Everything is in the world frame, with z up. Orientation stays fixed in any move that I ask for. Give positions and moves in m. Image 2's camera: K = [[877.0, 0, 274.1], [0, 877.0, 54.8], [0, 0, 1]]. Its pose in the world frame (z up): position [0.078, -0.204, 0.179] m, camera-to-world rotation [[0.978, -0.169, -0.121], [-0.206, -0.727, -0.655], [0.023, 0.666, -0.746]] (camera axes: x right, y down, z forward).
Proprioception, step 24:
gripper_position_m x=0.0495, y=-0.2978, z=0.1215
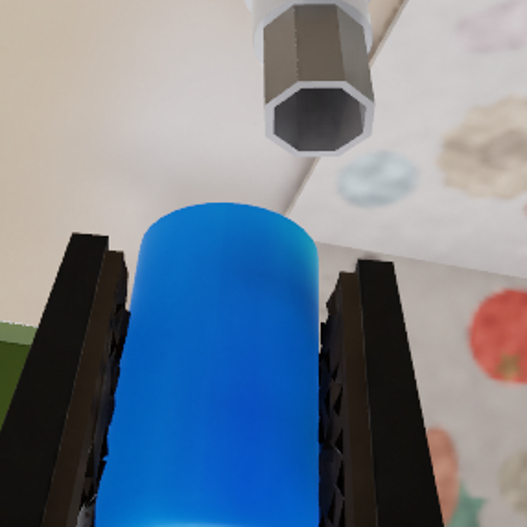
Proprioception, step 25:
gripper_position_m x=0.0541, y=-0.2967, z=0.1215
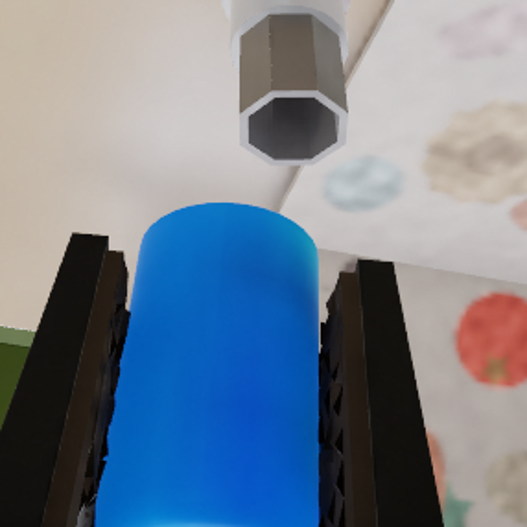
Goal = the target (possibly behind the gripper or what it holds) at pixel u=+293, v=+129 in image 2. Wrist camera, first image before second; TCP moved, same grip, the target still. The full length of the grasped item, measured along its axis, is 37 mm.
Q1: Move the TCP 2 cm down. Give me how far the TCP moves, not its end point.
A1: x=0.0000, y=0.0000, z=-0.0200
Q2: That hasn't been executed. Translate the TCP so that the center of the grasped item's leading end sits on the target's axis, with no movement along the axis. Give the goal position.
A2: x=0.0624, y=-0.3047, z=0.1215
